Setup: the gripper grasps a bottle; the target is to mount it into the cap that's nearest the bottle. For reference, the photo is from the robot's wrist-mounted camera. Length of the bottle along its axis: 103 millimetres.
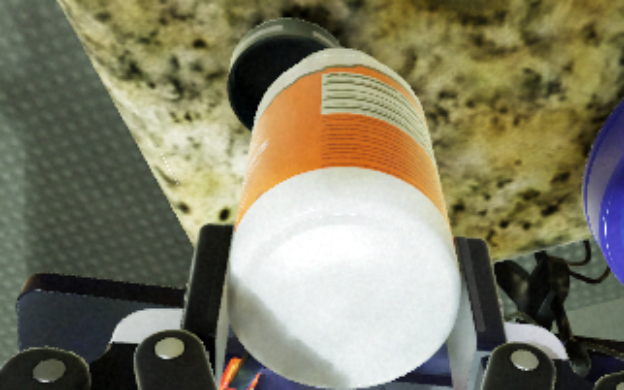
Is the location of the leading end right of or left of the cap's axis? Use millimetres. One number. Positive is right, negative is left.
16.0

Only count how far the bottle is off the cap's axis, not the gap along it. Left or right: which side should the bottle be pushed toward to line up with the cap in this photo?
left

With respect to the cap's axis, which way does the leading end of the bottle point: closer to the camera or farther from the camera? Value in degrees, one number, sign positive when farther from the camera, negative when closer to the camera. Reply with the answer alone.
5

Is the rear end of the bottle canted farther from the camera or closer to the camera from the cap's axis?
Closer
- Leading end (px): (340, 104)
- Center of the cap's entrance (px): (289, 92)
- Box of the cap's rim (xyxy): [230, 38, 347, 142]
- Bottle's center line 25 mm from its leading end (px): (340, 139)
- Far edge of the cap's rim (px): (290, 142)
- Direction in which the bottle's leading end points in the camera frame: [-0.06, -0.54, 0.84]
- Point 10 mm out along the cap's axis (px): (288, 108)
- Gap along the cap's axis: 8.4 mm
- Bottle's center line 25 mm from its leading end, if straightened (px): (342, 146)
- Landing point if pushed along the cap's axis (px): (339, 91)
